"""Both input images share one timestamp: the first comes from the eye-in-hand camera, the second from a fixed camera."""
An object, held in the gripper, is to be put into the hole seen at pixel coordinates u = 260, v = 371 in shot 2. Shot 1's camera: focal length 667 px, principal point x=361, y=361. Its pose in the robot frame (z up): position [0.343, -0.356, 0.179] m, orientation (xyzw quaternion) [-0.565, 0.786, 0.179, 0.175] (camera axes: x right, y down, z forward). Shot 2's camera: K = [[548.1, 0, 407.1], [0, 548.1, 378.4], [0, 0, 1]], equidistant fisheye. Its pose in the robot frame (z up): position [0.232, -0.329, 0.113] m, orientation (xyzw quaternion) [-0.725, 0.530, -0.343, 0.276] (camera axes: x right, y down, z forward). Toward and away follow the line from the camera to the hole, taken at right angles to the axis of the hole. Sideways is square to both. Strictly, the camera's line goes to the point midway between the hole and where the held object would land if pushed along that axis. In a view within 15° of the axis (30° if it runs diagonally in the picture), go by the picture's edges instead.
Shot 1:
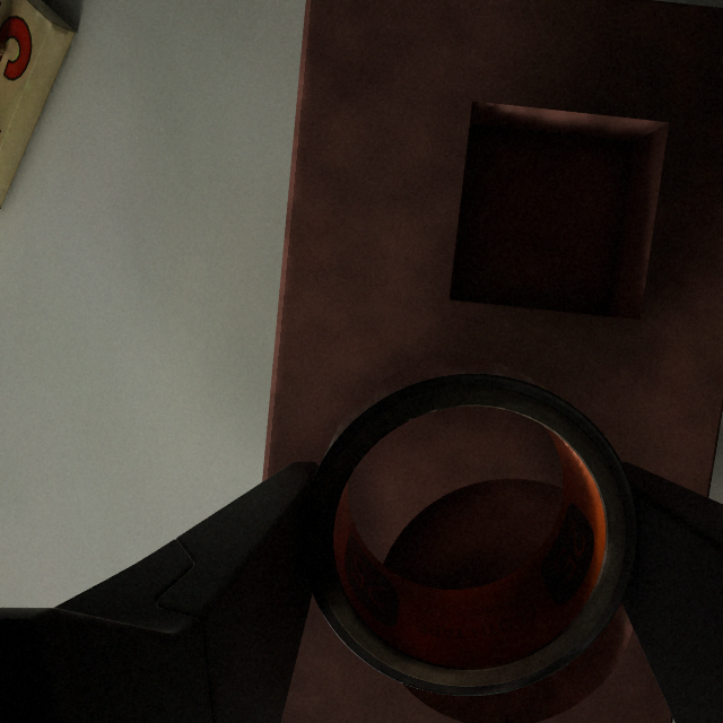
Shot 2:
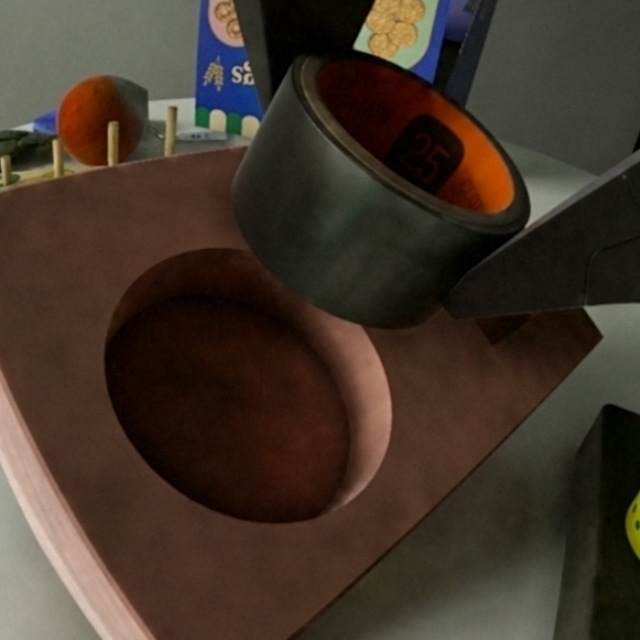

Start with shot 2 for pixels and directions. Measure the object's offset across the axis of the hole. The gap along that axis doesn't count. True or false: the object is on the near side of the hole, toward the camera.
False

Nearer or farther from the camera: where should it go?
nearer

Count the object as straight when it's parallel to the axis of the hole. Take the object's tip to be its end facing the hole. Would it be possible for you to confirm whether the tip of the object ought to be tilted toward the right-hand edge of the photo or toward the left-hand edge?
It ought to be tilted toward the left-hand edge.

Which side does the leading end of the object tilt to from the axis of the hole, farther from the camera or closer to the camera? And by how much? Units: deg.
1° closer

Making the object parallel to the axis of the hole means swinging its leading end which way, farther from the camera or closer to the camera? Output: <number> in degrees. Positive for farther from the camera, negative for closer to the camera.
1
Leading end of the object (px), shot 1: x=454, y=487
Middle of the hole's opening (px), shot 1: x=506, y=605
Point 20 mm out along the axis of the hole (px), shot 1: x=532, y=660
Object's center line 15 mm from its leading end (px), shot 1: x=463, y=515
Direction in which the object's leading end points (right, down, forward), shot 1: [0.05, -0.10, 0.99]
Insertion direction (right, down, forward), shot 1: [0.00, -0.10, 0.99]
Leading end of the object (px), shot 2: x=347, y=229
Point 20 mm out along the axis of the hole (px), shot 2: x=315, y=305
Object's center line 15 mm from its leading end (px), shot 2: x=390, y=173
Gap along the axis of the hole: 11.5 mm
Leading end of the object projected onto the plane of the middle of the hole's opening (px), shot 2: x=319, y=264
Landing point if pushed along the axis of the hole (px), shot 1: x=446, y=470
